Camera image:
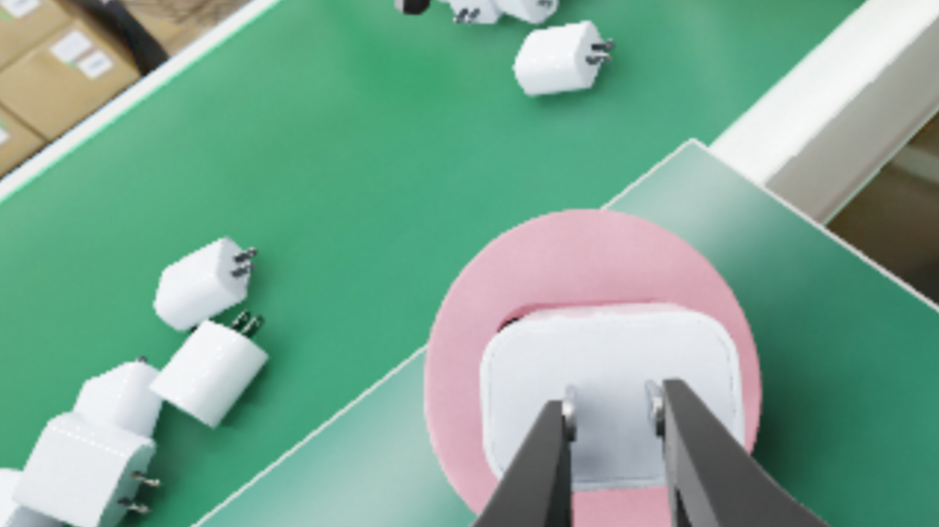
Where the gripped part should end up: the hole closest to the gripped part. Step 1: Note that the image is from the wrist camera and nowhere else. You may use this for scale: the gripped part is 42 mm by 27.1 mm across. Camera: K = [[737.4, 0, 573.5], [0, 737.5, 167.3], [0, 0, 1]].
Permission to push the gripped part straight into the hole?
Not yet. Swing the gripped part's tail end 12.3° right and 12.9° up in the image, pivoting on its leading end. Then slide it straight in.

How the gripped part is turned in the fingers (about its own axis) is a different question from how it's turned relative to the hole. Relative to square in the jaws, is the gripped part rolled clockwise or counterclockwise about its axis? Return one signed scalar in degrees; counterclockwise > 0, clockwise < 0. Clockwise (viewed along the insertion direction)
0.7

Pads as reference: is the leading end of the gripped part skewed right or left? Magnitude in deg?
0.1° left
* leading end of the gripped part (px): (607, 368)
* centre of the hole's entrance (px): (600, 372)
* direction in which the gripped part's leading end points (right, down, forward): [0.03, 0.14, 0.99]
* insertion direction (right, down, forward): [-0.19, 0.36, 0.91]
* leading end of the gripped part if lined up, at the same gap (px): (607, 369)
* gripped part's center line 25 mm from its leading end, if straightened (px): (638, 354)
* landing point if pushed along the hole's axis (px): (600, 371)
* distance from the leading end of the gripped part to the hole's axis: 0.2 mm
